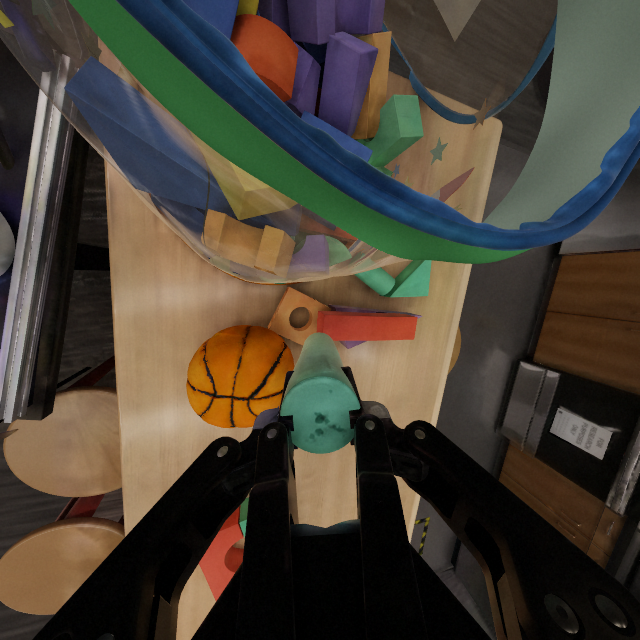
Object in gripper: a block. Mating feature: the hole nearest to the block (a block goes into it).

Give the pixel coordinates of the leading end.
(319, 347)

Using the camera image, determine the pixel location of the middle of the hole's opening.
(301, 319)

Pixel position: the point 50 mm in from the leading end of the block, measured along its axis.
(319, 358)

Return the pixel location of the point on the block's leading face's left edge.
(303, 348)

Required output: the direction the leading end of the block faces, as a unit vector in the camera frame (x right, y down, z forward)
[0.00, -0.07, 1.00]

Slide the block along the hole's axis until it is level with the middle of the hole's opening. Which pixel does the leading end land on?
(303, 329)

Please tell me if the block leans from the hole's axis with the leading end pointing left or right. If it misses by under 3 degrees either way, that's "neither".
Right

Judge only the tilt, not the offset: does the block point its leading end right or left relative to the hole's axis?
Right

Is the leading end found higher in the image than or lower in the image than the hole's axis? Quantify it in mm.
Lower, 16.7 mm

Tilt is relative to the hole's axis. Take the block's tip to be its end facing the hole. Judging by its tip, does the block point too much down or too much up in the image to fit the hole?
down

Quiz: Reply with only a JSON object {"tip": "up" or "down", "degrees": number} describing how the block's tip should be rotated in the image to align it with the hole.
{"tip": "up", "degrees": 7.5}
